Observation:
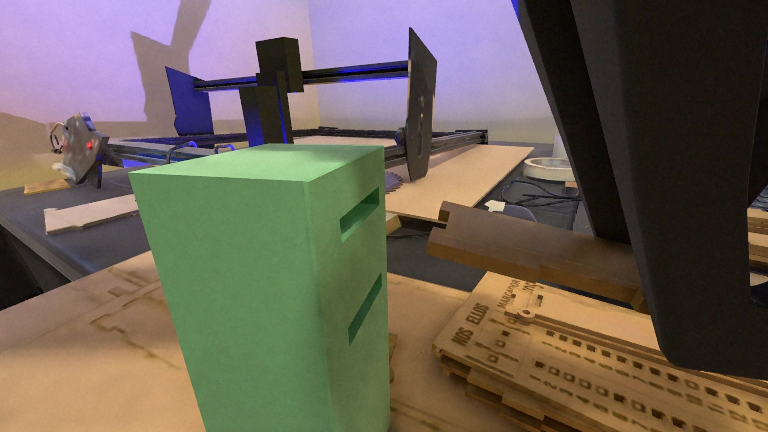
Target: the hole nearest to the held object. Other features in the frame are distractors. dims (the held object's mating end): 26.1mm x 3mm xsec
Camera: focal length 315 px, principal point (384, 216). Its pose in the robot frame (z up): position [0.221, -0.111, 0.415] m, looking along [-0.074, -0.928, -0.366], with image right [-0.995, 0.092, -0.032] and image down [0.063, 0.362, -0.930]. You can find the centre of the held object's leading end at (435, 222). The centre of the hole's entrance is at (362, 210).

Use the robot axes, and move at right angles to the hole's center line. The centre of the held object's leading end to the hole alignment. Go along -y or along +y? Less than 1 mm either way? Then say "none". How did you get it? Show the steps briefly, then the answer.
Move down in the image ≈ -1.6 mm, along [0.14, 0.35, -0.93]
Move farther from the camera ≈ 5.7 mm, along [-0.34, -0.86, -0.38]
y: -1.6 × 0.35 + 5.7 × -0.86 = -5.5 mm
Final answer: -y
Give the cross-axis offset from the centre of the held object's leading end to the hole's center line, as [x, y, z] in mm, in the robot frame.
[-2.2, -5.5, -0.7]
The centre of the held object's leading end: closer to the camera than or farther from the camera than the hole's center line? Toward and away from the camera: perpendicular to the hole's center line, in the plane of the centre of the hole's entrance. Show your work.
Leading end at (435, 222), hole at (362, 210)
Gap along the axis ≈ 19.3 mm
Pushed straight in, it lands at (354, 216)
Its miss has a component of 8.0 px closer to the camera
Scale that way ≈ 1.39 px/mm
Offset = 8.0 / 1.39 = 5.8 mm
Final answer: Closer
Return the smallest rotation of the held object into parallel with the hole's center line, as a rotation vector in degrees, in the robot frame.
[4, 10, 1]
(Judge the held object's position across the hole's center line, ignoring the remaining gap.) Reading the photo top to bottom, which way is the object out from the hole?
Toward the bottom
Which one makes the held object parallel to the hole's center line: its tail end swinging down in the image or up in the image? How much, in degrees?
10° up
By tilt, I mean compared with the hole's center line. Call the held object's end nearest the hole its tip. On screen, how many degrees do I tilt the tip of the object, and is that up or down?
10°, down
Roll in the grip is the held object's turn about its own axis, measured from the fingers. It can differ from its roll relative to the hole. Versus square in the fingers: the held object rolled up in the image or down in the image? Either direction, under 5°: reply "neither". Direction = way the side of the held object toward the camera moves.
neither
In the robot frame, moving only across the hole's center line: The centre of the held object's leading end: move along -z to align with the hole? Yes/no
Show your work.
Move down in the image ≈ -1.6 mm, along [0.14, 0.35, -0.93]
Move farther from the camera ≈ 5.7 mm, along [-0.34, -0.86, -0.38]
z: -1.6 × -0.93 + 5.7 × -0.38 = -0.7 mm
Final answer: Yes
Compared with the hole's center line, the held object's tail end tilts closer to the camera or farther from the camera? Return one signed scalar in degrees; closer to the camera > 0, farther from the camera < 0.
-3
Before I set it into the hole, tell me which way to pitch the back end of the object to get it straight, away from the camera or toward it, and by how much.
Toward the camera by 3°
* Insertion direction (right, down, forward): [-0.96, -0.07, 0.27]
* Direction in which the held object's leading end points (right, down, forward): [-0.95, -0.24, 0.21]
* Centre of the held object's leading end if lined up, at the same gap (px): (438, 216)
